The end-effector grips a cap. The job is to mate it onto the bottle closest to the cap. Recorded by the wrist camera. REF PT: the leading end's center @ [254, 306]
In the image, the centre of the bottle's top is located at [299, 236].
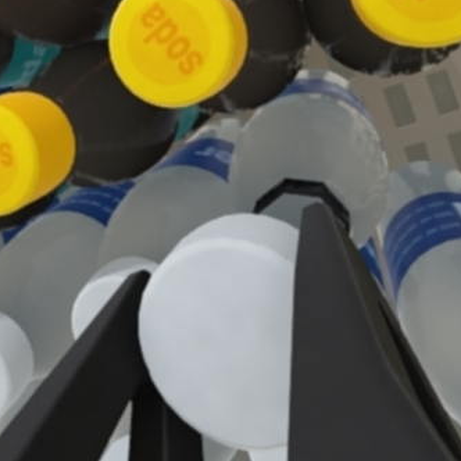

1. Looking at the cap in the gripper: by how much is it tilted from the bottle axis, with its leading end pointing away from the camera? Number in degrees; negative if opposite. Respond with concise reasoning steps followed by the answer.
Leading end at [254, 306]
10 mm back along its center line: [237, 340]
If it were straight, that would be at [244, 346]
The difference has a component of 3.0 px nearer to the camera
At about 6.62 px/mm, that's 3.0 / 6.62 = 0.5 mm
Its back end leans asin(0.5 / 10) = 3° that way, so its leading end points further from the camera
Answer: 3

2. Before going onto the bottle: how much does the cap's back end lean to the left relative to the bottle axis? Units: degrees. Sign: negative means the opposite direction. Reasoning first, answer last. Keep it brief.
Leading end at [254, 306]
10 mm back along its center line: [237, 340]
If it were straight, that would be at [244, 346]
The difference has a component of 8.2 px to the left
At about 7.33 px/mm, that's 8.2 / 7.33 = 1.1 mm
Its back end leans asin(1.1 / 10) = 6° that way, so its leading end points to the right
Answer: 6

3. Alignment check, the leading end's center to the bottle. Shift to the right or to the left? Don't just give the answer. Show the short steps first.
Leading end at [254, 306], bottle at [299, 236]
Gap along the axis ≈ 43.9 mm
Pushed straight on, it lands at [279, 206]
Its miss has a component of 24.7 px to the left
Scale that way ≈ 4.21 px/mm
Offset = 24.7 / 4.21 = 5.9 mm
Answer: right

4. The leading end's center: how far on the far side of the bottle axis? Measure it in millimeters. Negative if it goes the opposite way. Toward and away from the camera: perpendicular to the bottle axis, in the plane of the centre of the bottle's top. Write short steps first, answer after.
Leading end at [254, 306], bottle at [299, 236]
Gap along the axis ≈ 43.9 mm
Pushed straight on, it lands at [279, 206]
Its miss has a component of 24.6 px nearer to the camera
Scale that way ≈ 3.93 px/mm
Offset = 24.6 / 3.93 = 6.3 mm
Answer: -6.3

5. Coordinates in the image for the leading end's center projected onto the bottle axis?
[284, 352]
